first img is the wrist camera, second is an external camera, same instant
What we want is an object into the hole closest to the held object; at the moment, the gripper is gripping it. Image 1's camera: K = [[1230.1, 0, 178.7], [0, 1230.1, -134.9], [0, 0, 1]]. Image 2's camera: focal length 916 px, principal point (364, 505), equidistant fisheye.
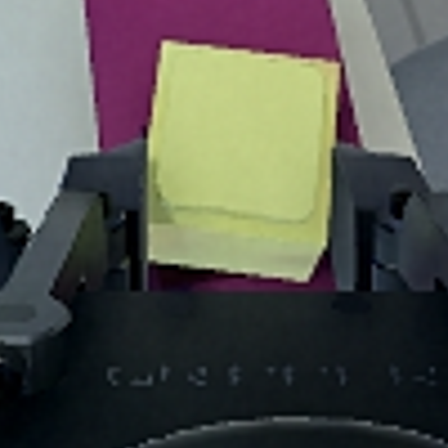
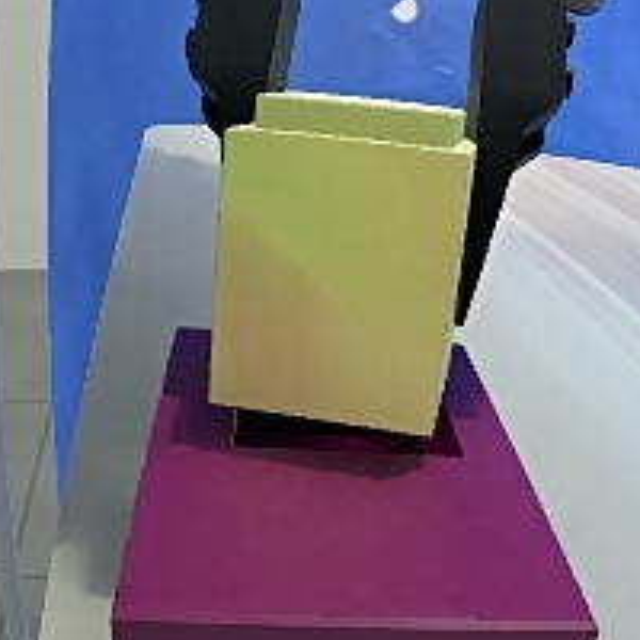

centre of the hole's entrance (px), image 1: (230, 193)
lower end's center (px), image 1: (234, 188)
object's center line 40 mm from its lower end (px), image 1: (241, 136)
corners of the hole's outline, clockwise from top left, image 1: (139, 127), (295, 106), (327, 264), (159, 288)
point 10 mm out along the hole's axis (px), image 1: (231, 178)
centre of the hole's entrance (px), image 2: (341, 400)
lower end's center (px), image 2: (338, 384)
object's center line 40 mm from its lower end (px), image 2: (366, 121)
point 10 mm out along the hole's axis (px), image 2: (348, 340)
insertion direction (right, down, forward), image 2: [-0.11, 0.84, 0.52]
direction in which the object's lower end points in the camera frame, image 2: [-0.10, 0.89, 0.45]
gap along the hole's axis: 2.8 mm
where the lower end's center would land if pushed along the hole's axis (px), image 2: (337, 400)
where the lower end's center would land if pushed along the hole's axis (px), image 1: (234, 193)
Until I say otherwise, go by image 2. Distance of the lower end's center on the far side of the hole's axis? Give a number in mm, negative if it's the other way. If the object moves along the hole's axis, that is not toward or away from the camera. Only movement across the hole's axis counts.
-0.1
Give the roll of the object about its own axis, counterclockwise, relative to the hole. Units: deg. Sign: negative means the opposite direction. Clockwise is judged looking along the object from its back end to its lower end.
-15
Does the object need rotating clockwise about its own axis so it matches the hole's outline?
no
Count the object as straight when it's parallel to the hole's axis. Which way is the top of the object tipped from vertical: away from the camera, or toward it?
away
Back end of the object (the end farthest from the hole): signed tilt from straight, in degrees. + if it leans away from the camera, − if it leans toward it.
5°
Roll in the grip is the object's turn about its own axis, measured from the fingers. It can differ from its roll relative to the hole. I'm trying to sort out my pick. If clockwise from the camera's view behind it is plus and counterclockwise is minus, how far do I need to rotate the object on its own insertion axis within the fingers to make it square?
-7°
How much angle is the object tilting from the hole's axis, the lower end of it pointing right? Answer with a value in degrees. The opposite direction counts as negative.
0
